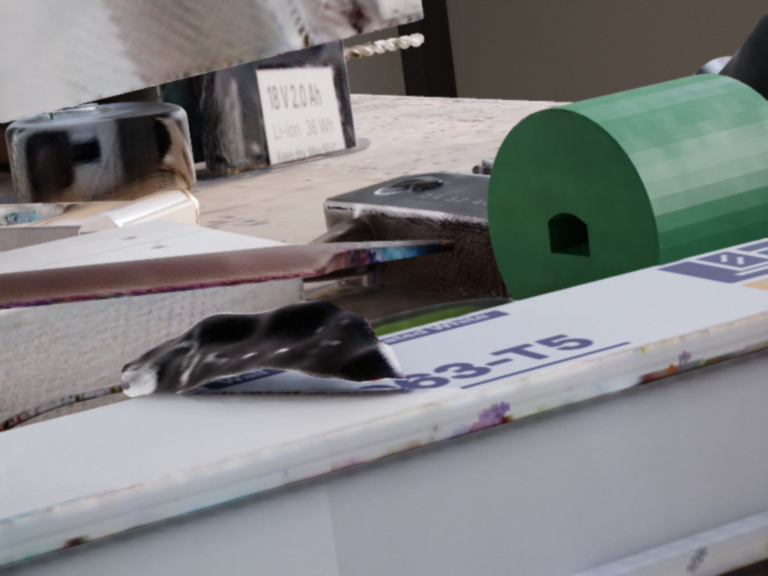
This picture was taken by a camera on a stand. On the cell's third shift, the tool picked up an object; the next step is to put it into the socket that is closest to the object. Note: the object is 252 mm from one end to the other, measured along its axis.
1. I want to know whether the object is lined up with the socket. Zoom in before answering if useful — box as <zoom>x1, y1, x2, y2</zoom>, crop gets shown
<zoom>290, 80, 630, 420</zoom>
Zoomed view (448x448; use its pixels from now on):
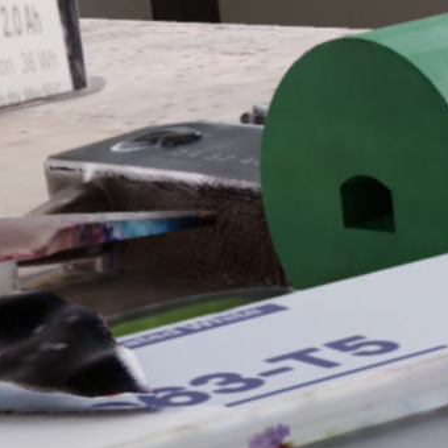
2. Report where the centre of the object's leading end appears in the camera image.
(212, 217)
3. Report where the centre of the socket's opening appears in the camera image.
(366, 202)
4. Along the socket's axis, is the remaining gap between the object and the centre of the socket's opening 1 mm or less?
no
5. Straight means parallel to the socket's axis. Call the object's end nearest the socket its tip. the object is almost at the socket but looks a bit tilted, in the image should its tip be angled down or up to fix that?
its tip should be angled up.
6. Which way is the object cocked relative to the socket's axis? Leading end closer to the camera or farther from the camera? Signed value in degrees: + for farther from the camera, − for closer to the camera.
2
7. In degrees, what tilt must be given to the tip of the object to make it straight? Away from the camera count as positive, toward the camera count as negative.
-2°
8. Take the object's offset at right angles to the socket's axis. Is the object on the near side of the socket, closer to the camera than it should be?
No
